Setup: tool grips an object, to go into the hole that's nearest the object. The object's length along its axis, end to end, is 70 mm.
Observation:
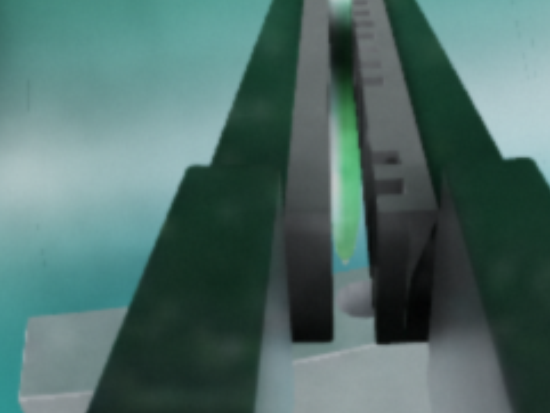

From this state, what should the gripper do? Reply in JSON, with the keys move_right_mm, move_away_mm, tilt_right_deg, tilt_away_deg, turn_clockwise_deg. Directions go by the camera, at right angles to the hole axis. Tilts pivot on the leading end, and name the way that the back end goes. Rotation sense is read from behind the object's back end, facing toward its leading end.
{"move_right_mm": 3.0, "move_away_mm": -1.6, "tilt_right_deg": -1, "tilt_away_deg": 0, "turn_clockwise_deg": 0}
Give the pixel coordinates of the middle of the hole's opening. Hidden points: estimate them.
[365, 298]
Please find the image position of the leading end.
[345, 266]
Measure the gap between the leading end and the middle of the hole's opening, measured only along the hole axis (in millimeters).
5.7 mm
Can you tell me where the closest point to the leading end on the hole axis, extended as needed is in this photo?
[364, 271]
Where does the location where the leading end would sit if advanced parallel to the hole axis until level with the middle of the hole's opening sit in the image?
[346, 293]
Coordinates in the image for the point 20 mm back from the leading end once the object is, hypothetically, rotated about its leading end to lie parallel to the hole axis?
[341, 156]
